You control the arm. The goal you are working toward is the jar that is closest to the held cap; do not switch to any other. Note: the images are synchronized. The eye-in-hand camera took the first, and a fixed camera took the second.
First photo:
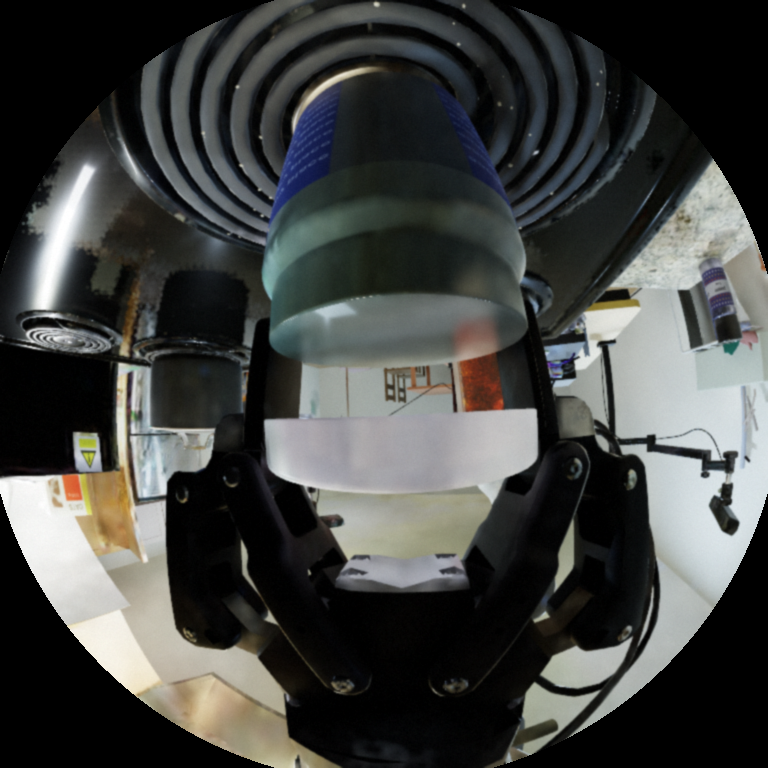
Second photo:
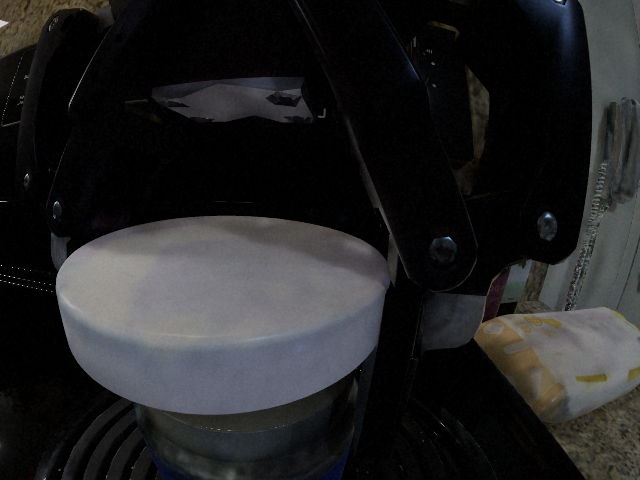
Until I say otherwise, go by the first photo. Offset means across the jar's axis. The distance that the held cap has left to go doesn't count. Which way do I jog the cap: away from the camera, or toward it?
toward
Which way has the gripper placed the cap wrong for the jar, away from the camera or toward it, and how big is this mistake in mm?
Away from the camera, 7.4 mm.
